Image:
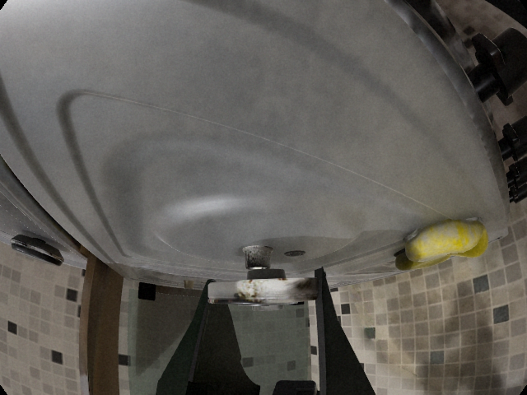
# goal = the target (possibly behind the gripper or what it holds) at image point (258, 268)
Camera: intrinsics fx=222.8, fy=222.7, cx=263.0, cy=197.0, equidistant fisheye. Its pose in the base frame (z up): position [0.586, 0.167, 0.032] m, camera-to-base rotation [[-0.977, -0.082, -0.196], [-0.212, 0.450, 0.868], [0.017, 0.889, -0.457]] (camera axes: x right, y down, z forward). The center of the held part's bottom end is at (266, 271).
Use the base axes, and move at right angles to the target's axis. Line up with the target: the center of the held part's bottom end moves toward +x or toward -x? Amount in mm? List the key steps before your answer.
Move to the right ≈ -4.6 mm, along [-0.98, -0.21, 0.00]
Move further from the camera ≈ 3.4 mm, along [-0.21, 0.98, 0.00]
x: -4.6 × -0.98 + 3.4 × -0.21 = 3.8 mm
=> 3.8 mm +x
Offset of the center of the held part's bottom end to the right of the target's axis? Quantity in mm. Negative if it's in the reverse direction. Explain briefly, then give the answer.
Leading end at (266, 271), target at (258, 268)
Gap along the axis ≈ 2.3 mm
Pushed straight on, it lands at (265, 267)
Its miss has a component of 7.7 px to the right
Scale that way ≈ 1.68 px/mm
Offset = 7.7 / 1.68 = 4.6 mm
=> +4.6
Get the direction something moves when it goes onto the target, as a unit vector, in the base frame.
[0.00, 0.00, -1.00]
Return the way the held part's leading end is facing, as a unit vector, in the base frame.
[0.02, -0.01, -1.00]
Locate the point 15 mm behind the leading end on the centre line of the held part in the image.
(267, 296)
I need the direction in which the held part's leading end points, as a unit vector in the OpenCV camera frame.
[-0.04, -0.89, 0.45]
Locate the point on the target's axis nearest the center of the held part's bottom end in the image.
(258, 272)
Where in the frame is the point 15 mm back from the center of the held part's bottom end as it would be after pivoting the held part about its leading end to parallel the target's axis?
(266, 296)
